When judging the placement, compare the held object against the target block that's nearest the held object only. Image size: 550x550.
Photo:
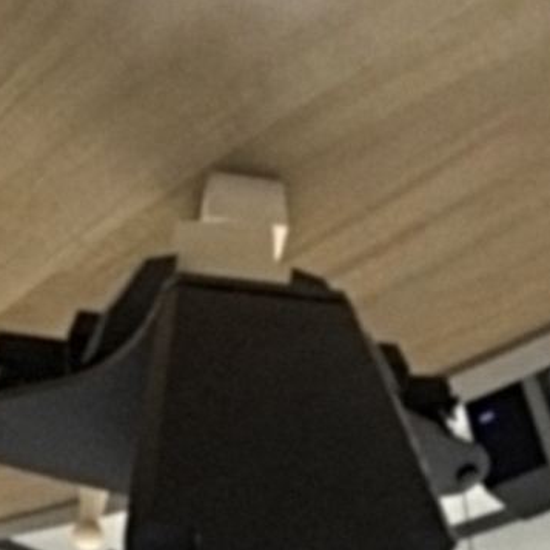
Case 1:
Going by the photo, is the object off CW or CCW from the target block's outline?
It's off 12° CCW.
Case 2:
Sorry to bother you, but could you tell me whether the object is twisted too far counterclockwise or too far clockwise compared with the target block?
Counterclockwise
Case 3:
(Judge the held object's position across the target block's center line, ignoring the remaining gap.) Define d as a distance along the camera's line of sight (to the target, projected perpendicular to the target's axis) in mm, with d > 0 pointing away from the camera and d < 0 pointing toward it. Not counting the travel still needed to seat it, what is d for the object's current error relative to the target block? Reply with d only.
-17
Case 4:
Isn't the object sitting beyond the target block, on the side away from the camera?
No
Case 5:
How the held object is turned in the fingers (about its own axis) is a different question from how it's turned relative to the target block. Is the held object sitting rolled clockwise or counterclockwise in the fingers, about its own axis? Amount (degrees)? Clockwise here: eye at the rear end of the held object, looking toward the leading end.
counterclockwise, 10°
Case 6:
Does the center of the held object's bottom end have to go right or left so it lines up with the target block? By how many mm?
right, 4 mm
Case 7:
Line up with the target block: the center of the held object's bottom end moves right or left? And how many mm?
right, 4 mm
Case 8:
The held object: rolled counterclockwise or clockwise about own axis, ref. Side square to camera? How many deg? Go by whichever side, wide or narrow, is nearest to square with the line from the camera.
counterclockwise, 4°
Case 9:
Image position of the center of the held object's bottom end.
(226, 257)
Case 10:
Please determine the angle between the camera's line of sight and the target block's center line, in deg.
41°
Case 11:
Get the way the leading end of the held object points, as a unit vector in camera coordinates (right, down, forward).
[0.02, -0.69, 0.72]
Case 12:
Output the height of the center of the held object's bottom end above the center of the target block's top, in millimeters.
22 mm
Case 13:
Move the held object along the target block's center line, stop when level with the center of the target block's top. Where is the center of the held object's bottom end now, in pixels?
(227, 213)
